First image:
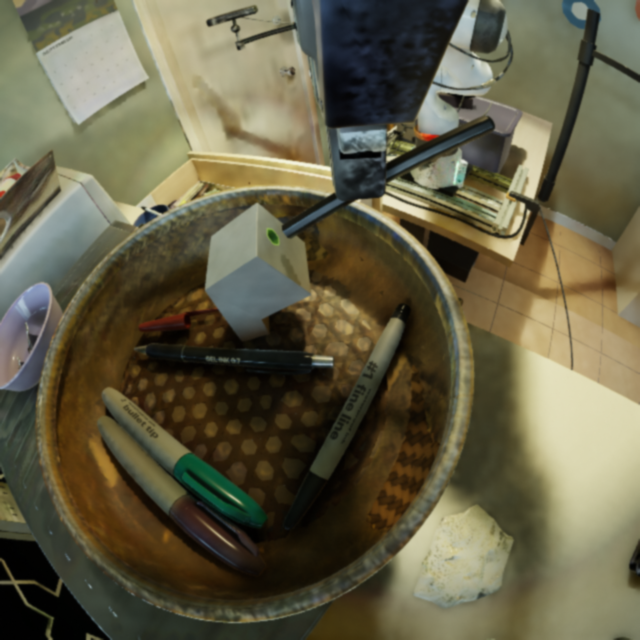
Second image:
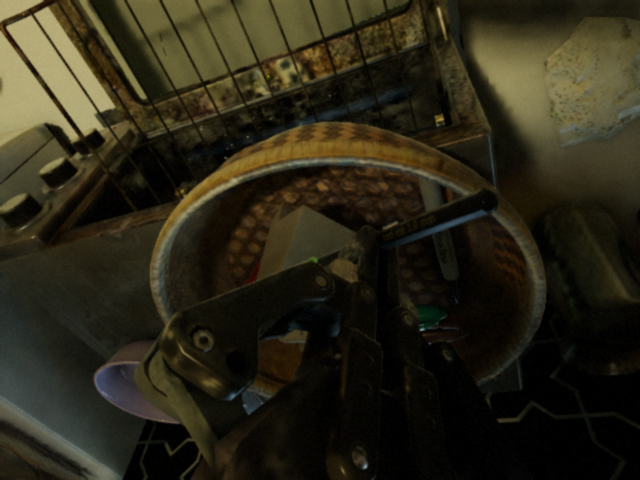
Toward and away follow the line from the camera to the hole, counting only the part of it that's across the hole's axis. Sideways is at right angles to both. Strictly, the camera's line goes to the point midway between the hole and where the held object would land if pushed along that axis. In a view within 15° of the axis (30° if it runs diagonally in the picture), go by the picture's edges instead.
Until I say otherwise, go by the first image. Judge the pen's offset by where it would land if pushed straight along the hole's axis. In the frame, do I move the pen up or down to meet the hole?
up
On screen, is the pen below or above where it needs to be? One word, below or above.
below
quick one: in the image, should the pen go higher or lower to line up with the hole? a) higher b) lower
a
